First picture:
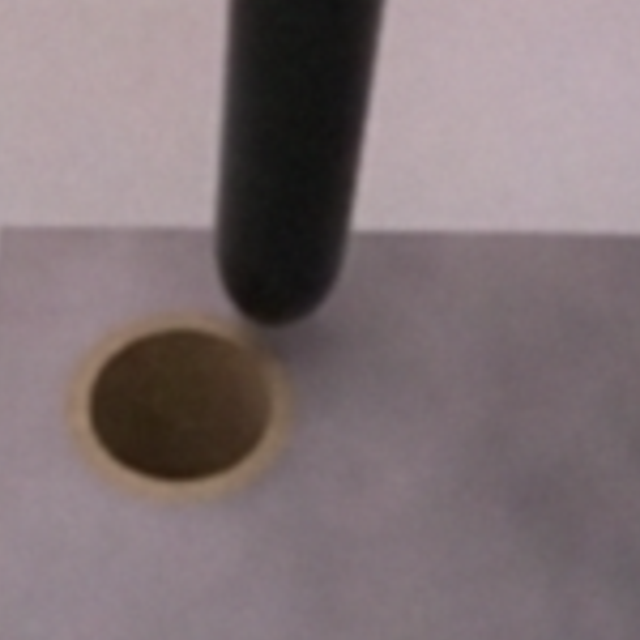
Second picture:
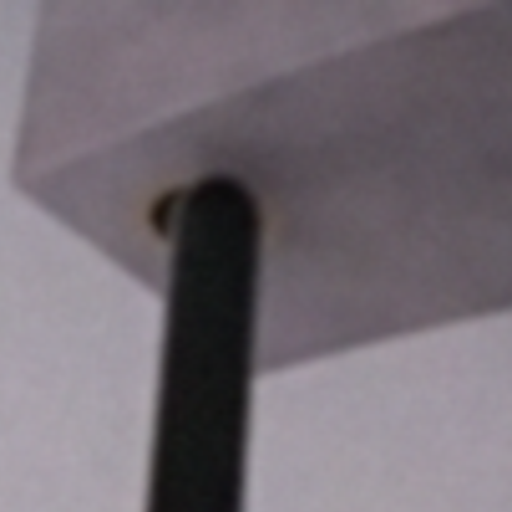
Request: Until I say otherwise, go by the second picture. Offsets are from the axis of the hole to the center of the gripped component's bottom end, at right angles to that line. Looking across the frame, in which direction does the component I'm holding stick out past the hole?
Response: To the right.

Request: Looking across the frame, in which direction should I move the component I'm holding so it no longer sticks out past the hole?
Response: To the left.

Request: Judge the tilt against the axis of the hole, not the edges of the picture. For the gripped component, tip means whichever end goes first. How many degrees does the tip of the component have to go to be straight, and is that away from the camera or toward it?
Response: 2.5°, toward the camera

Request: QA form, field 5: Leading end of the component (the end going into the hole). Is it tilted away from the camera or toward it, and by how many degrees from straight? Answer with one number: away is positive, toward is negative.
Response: 2.5°

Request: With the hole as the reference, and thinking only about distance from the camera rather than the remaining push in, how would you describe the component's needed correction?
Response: Further from the camera

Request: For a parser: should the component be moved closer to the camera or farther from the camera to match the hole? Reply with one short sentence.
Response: It should be moved farther from the camera.
